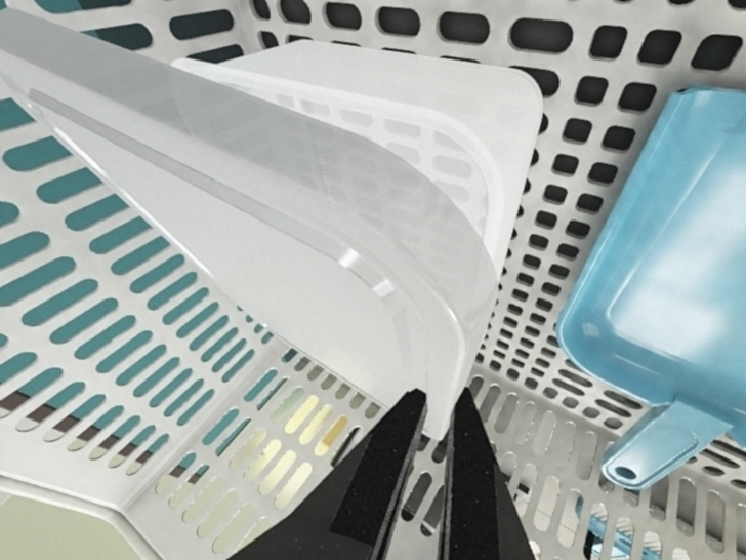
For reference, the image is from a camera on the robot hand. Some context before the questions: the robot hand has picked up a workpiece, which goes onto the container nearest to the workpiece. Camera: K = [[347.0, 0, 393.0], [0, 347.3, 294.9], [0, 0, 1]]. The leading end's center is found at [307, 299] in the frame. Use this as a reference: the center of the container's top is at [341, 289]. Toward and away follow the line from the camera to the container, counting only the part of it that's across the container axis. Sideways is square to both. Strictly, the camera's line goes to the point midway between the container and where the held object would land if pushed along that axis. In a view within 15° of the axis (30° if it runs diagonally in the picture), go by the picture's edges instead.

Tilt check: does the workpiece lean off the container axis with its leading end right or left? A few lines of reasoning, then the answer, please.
Leading end at [307, 299]
10 mm back along its center line: [293, 317]
If it were straight, that would be at [291, 315]
The difference has a component of 2.1 px right
At about 2.36 px/mm, that's 2.1 / 2.36 = 0.9 mm
Its back end leans asin(0.9 / 10) = 5° that way, so its leading end points left
Answer: left

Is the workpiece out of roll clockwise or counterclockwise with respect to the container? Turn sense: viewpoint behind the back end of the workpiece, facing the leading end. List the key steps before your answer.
Across its leading end, its midline runs from [195, 233] to [462, 391]
Matched to the container, that would run from [202, 240] to [463, 387]
So it's rolled about 5° clockwise
Answer: clockwise

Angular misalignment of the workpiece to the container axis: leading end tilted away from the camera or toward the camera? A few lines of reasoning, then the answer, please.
If it were straight, the workpiece would be seen about 69° from end-on
It's seen about 78° from end-on
Its back end leans 78 - 69 = 9° away from the camera, so its leading end points toward the camera
Answer: toward

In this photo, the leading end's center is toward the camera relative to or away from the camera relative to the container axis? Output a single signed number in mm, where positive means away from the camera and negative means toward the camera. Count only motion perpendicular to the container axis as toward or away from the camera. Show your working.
Leading end at [307, 299], container at [341, 289]
Gap along the axis ≈ 22.3 mm
Pushed straight on, it lands at [338, 268]
Its miss has a component of 14.4 px toward the camera
Scale that way ≈ 0.91 px/mm
Offset = 14.4 / 0.91 = 15.8 mm
Answer: -15.8

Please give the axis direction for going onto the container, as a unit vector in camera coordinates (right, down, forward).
[0.54, -0.67, 0.51]
